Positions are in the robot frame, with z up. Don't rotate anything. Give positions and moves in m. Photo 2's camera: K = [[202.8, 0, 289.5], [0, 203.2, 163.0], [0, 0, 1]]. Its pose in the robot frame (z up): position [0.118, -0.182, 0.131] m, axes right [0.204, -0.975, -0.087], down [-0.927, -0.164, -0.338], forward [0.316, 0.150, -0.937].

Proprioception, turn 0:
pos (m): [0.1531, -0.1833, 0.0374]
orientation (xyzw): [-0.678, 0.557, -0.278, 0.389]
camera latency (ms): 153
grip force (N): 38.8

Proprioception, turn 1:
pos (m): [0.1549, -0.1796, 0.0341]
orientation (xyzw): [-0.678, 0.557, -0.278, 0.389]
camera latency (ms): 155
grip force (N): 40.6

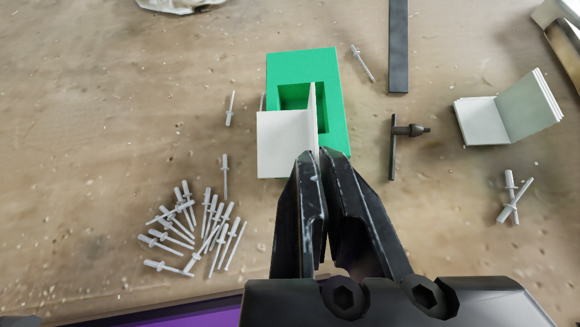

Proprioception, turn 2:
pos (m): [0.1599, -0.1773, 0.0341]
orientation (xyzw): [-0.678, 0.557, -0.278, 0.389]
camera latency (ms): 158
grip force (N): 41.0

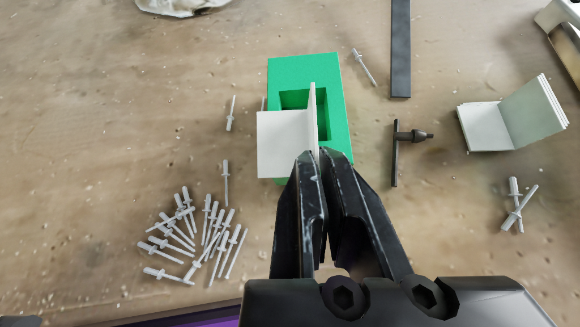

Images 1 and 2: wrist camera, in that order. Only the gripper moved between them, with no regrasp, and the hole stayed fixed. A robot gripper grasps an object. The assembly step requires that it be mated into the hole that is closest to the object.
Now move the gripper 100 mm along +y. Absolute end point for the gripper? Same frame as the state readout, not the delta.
[0.1599, -0.0773, 0.0341]
